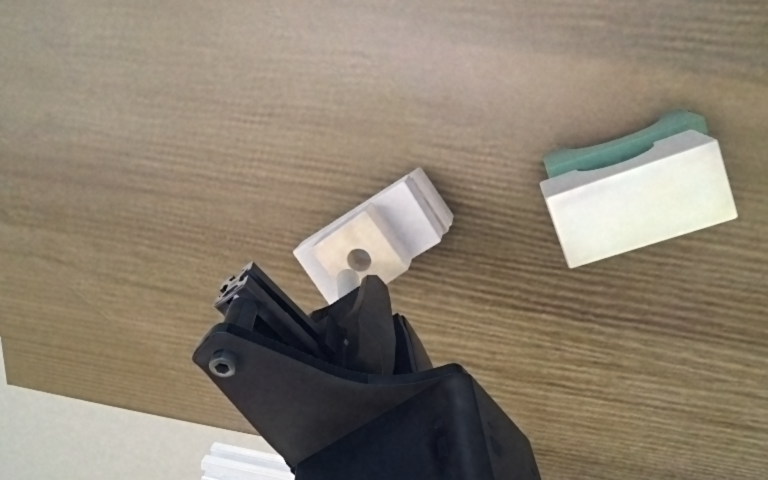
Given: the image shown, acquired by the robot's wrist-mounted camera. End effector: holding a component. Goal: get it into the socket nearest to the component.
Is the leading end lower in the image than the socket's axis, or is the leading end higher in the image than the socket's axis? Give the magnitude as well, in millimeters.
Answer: 2 mm lower
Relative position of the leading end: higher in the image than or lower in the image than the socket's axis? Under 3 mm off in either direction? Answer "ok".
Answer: ok
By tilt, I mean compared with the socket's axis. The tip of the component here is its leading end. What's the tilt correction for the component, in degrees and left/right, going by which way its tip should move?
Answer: 17° right
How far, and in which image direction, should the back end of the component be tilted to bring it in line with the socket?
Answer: 17° to the left
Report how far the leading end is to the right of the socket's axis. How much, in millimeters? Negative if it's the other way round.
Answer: -1
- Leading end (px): (347, 279)
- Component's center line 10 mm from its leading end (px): (349, 291)
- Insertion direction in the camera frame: [0.17, -0.31, 0.94]
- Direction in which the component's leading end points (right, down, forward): [-0.13, -0.38, 0.91]
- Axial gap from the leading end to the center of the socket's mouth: 16 mm
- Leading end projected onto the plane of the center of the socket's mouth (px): (356, 264)
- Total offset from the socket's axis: 2 mm
